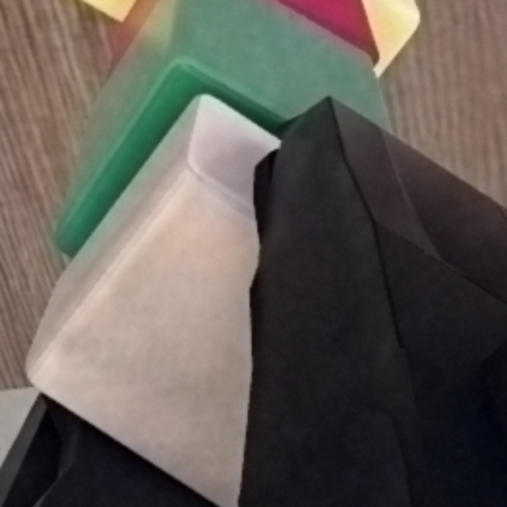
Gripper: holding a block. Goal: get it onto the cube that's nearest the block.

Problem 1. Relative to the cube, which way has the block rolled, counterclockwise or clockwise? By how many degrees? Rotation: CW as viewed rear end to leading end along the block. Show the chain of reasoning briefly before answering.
Across its leading end, its midline runs from x=126, y=183 to x=365, y=340
Matched to the cube, that would run from x=123, y=187 to x=367, y=337
So it's rolled about 2° clockwise
Answer: 2° clockwise
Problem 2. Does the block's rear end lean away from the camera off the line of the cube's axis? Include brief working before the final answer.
Leading end at x=246, y=262
10 mm back along its center line: x=239, y=330
If it were straight, that would be at x=245, y=336
The difference has a component of 5.1 px toward the camera
At about 8.27 px/mm, that's 5.1 / 8.27 = 0.6 mm
Its rear end leans asin(0.6 / 10) = 3° that way, so its leading end points away from the camera
Answer: no
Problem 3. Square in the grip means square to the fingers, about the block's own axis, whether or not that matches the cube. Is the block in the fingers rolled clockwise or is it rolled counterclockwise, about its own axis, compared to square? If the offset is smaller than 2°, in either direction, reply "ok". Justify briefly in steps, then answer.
Across its leading end, its midline runs from x=126, y=183 to x=365, y=340
Square in the fingers, that would run from x=128, y=181 to x=363, y=342
So it's rolled about 1° counterclockwise
Answer: ok
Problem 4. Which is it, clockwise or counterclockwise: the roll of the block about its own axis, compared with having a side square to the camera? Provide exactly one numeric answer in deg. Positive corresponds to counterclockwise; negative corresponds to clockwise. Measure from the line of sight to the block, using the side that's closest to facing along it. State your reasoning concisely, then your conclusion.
Across its leading end, its midline runs from x=126, y=183 to x=365, y=340
Square to the camera, that would run from x=105, y=241 to x=392, y=284
So it's rolled about 29° clockwise
Answer: -29
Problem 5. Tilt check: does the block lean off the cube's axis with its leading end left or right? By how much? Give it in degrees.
4° right
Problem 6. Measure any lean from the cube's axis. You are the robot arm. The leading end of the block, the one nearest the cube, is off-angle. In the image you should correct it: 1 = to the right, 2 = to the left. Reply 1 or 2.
2
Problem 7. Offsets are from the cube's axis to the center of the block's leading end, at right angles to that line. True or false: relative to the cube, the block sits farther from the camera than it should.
True
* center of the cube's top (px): x=225, y=221
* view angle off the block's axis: 37°
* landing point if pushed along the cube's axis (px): x=246, y=242
